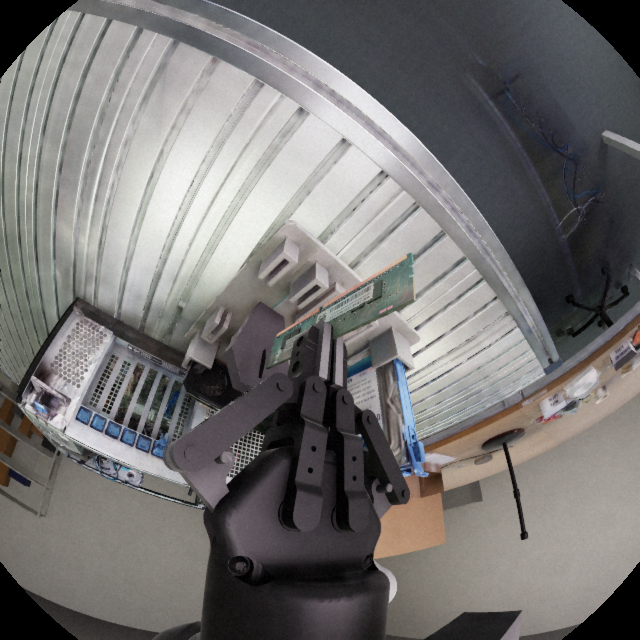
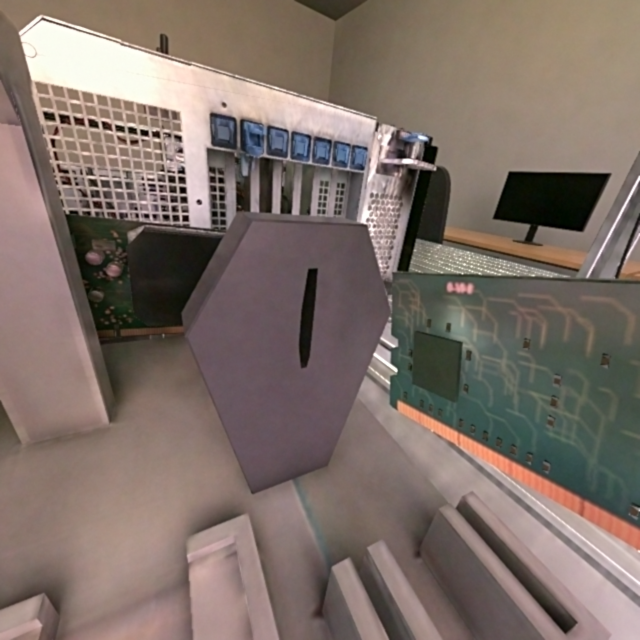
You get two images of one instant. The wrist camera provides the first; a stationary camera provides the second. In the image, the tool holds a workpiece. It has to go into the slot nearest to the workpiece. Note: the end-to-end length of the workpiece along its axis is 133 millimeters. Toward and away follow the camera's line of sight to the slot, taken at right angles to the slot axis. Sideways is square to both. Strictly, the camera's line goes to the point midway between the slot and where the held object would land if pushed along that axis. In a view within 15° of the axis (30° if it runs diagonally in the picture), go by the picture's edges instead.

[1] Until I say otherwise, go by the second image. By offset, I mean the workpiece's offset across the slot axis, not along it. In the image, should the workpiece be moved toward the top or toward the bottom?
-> Bottom

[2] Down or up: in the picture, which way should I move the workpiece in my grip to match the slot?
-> down

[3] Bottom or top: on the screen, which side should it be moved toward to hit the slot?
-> bottom

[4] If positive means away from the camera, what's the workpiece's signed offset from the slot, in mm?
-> +2.2 mm

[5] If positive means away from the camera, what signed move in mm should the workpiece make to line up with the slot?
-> -2.2 mm

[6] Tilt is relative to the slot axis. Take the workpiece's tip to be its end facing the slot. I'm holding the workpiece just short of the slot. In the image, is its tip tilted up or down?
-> Down

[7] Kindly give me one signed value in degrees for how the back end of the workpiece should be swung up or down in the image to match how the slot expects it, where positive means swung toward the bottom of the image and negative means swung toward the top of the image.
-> +14°
